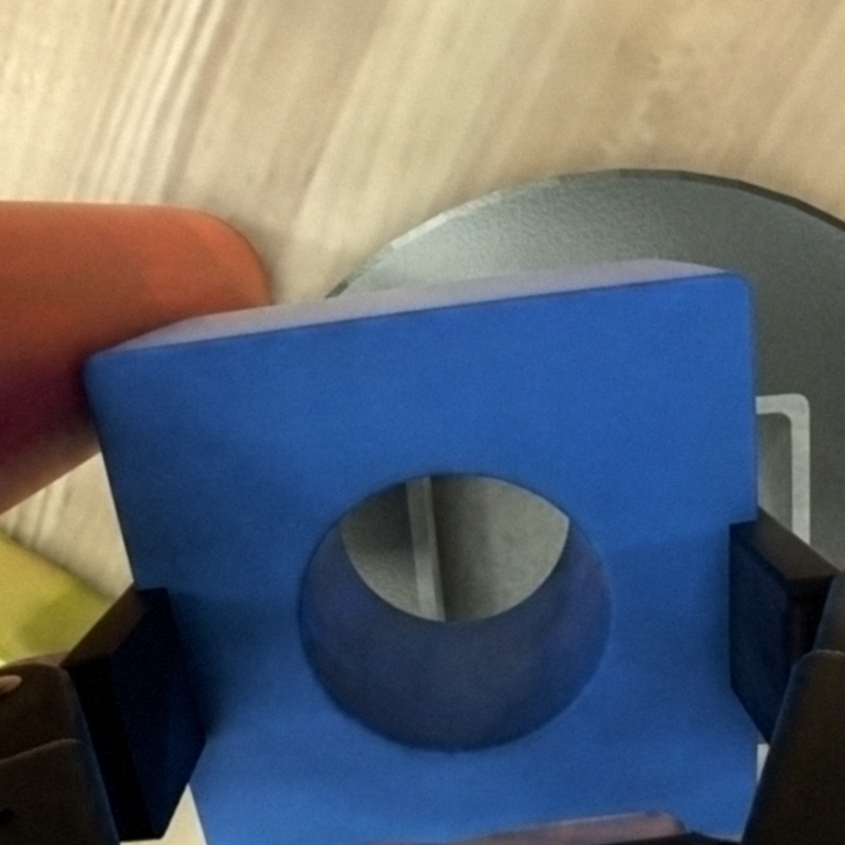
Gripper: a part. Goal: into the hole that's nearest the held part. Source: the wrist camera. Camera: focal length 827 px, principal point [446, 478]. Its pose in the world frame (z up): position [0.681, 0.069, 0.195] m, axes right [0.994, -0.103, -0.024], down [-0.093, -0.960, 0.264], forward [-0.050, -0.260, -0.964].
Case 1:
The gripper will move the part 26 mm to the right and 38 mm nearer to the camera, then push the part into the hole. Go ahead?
No. That move goes the wrong way. Tilt the part's back end 2.6 degrees nearer to the camera, pivoting on its leading end. Move the part 26 mm to the right and 38 mm further from the camera. Then slide it straight in.

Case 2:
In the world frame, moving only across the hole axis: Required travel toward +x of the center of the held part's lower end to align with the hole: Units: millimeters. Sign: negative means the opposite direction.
31

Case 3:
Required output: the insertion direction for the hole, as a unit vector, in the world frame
[0.00, 0.00, -1.00]

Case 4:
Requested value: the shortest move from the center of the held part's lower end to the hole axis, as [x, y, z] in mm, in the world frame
[31.0, -33.7, 0.0]

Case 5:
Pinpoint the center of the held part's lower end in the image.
[451, 515]

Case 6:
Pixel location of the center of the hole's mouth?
[612, 600]

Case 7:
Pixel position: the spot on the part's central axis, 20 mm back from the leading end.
[452, 563]

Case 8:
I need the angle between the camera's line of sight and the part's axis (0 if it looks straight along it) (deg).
20.2 degrees

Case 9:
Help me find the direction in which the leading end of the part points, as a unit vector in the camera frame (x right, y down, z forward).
[0.00, -0.30, 0.95]

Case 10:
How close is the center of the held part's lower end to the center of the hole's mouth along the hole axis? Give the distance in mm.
35 mm

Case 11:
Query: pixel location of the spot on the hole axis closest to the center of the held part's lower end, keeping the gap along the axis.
[646, 681]

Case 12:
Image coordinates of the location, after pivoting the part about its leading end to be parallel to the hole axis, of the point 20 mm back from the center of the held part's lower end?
[449, 558]
